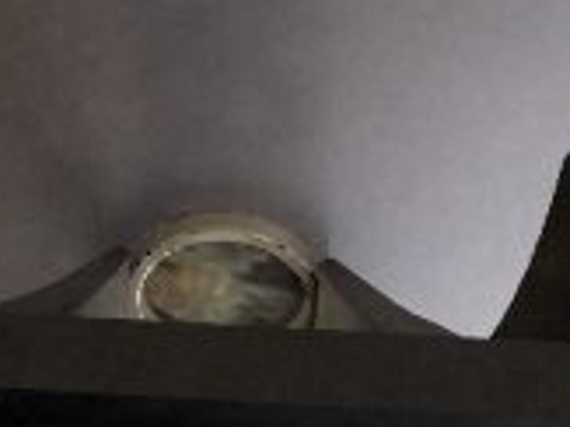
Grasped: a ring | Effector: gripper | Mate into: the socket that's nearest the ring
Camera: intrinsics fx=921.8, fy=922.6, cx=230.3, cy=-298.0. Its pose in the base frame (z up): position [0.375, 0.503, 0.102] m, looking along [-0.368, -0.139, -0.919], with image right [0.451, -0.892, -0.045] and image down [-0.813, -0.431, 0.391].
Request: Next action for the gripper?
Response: Swing the ring's back end 4 deg farther from the camera, pivoting on its leading end. Move the ring 1.8 mm farther from the camera. Then slide it straight in.
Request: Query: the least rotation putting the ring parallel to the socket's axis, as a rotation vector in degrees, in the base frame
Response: [1, -4, 0]
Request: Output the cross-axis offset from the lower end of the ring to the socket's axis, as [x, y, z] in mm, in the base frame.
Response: [-1.7, -0.4, 0.0]
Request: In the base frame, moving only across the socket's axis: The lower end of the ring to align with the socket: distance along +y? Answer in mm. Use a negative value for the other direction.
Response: -0.4
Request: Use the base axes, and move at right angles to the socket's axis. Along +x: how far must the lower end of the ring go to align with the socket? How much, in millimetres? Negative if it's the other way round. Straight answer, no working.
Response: -1.7
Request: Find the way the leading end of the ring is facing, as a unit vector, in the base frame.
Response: [-0.07, -0.02, -1.00]
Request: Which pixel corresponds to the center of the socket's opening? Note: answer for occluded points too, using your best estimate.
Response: [222, 278]
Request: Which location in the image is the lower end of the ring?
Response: [224, 285]
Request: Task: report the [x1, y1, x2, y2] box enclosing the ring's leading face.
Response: [127, 210, 322, 355]
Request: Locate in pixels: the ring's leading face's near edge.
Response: [228, 210]
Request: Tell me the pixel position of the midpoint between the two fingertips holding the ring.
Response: [220, 277]
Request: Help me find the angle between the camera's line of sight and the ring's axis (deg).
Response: 51 deg
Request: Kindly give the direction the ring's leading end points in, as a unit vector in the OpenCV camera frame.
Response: [0.04, -0.33, 0.94]
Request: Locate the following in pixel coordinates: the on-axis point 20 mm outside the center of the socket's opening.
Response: [214, 418]
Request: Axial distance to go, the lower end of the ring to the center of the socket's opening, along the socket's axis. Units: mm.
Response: 2.3 mm
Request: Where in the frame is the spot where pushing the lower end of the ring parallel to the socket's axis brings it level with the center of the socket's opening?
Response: [224, 271]
